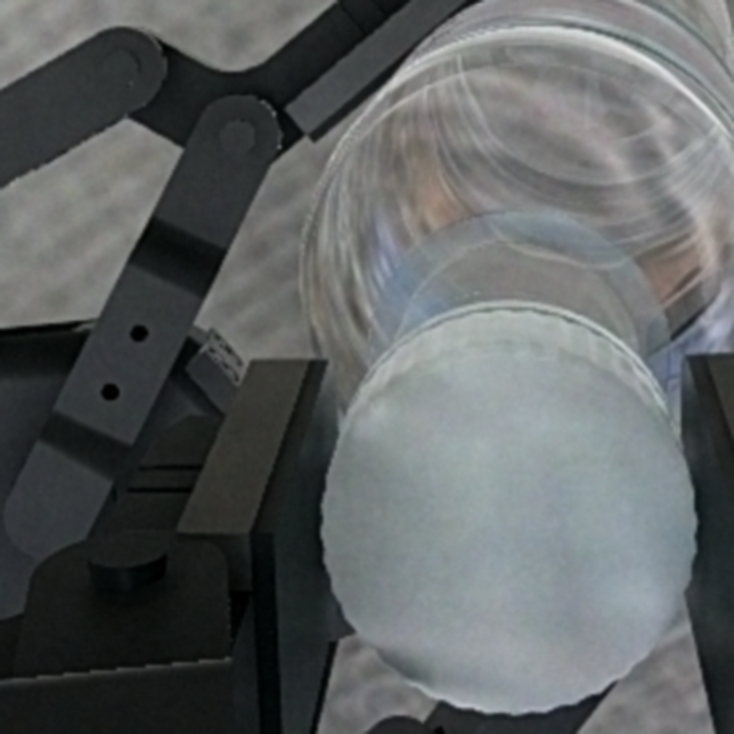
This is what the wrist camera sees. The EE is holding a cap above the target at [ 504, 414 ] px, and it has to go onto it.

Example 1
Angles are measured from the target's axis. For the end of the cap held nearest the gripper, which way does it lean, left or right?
right
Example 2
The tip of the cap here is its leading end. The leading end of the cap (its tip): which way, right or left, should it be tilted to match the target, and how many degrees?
Right, 2°
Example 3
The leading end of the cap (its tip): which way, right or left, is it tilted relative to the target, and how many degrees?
Left, 2°
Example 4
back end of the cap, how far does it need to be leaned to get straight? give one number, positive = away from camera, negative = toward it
+9°
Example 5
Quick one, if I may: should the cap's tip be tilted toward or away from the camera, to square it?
Toward
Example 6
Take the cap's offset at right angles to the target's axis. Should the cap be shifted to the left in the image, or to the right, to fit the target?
It should be shifted to the left.
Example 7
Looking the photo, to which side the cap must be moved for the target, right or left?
Left
